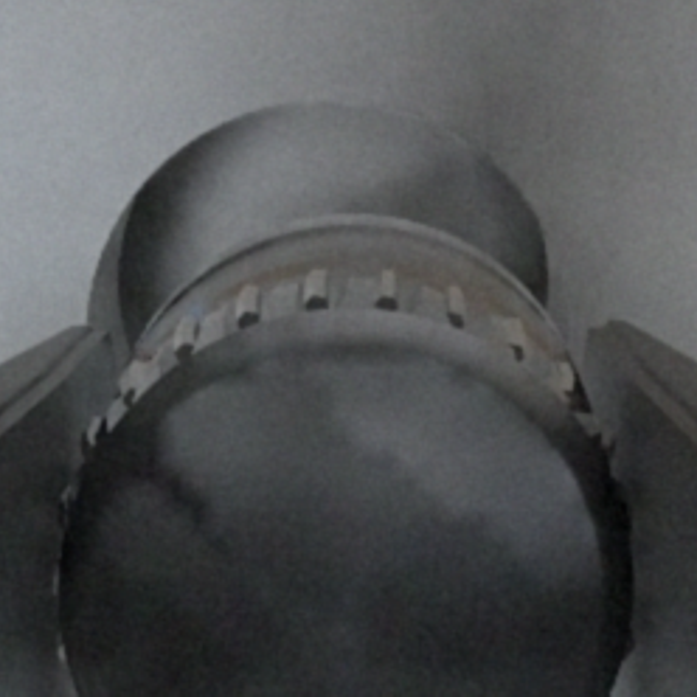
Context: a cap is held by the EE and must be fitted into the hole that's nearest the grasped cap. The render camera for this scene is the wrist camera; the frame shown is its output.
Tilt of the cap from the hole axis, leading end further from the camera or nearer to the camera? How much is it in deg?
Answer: 1.4 degrees further
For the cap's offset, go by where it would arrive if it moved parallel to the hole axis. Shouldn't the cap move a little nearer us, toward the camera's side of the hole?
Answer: Yes
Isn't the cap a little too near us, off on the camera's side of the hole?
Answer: No
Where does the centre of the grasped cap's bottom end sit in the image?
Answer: (352, 441)
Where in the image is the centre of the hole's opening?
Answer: (328, 338)
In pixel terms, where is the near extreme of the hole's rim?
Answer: (344, 99)
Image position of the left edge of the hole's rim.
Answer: (86, 324)
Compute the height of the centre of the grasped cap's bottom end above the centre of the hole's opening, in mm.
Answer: 14
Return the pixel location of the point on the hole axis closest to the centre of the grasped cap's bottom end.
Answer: (323, 391)
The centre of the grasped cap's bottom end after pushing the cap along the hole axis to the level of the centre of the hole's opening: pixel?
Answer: (354, 383)
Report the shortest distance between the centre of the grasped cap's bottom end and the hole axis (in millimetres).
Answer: 4
